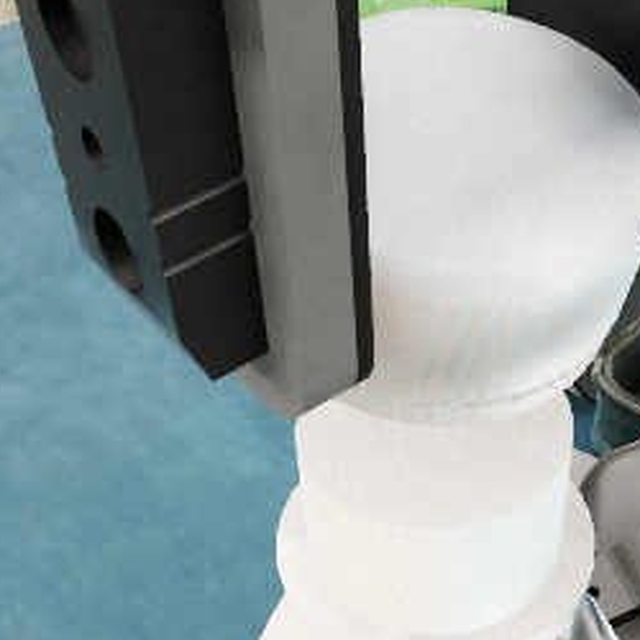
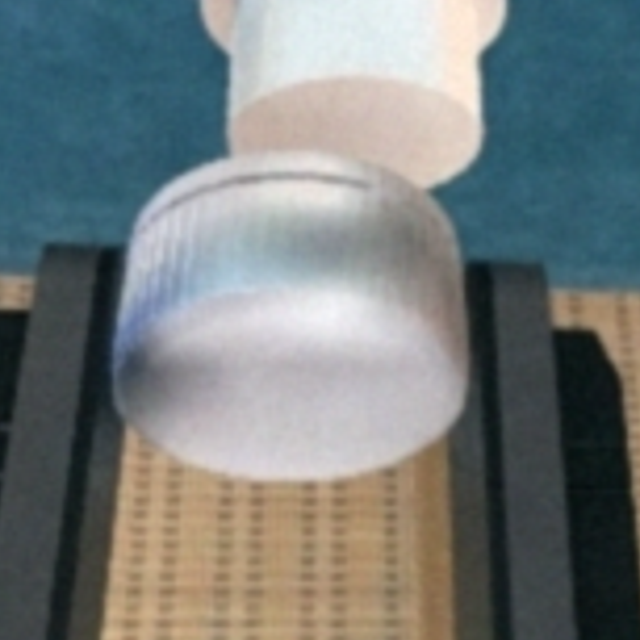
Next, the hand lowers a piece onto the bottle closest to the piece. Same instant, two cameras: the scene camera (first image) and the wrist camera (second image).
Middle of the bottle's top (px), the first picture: (431, 423)
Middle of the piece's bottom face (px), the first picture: (429, 285)
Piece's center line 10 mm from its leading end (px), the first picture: (446, 200)
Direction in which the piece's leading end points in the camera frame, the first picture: [-0.02, 0.49, 0.87]
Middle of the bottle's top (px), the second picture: (355, 144)
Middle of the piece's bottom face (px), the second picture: (296, 252)
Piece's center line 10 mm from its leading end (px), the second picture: (293, 338)
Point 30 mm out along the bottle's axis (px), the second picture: (357, 443)
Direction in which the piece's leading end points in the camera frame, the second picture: [-0.04, -0.74, 0.67]
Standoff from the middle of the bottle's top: 8.6 mm
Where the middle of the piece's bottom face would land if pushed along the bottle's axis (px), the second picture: (298, 176)
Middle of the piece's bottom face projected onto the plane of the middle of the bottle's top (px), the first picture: (429, 357)
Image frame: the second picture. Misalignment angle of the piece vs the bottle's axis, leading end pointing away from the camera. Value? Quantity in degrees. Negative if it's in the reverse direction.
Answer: +11
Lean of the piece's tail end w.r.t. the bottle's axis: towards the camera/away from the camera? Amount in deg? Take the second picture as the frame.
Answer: 11° towards
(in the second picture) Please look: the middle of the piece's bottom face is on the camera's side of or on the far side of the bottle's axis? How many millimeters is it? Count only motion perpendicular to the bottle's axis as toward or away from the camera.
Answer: 6.7 mm to the far side
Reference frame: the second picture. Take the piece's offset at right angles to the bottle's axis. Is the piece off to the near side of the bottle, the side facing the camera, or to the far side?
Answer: far
